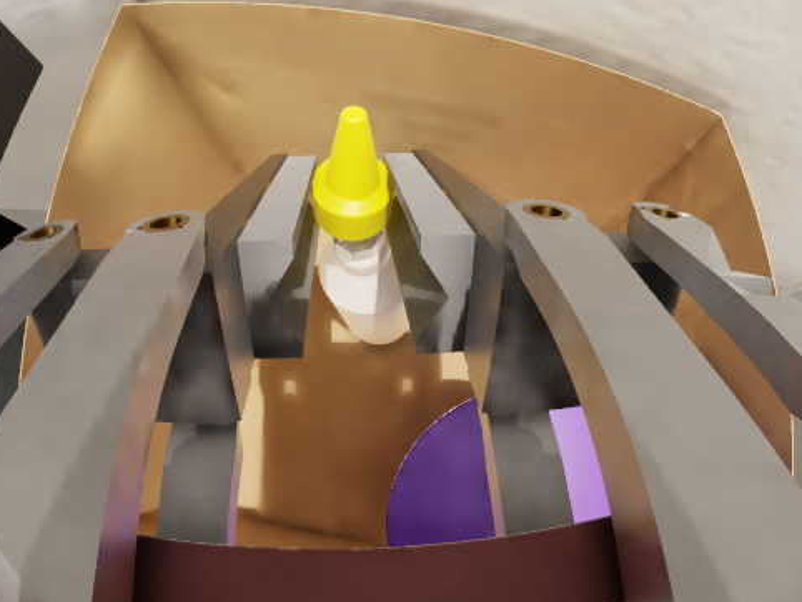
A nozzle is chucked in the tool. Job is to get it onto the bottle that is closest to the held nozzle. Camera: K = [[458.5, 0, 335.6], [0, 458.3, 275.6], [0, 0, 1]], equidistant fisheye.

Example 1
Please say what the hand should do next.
Swing the nozzle's top 10 degrees to the left and 9 degrees nearer to the camera, pivoting on its bottom. Then guide it straight on.
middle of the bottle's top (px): [356, 227]
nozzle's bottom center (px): [352, 209]
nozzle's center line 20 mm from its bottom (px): [353, 158]
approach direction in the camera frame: [0.15, 0.27, 0.95]
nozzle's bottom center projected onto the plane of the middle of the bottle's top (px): [357, 229]
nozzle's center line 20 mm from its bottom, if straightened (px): [341, 172]
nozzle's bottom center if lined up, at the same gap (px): [351, 208]
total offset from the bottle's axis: 0.05 cm
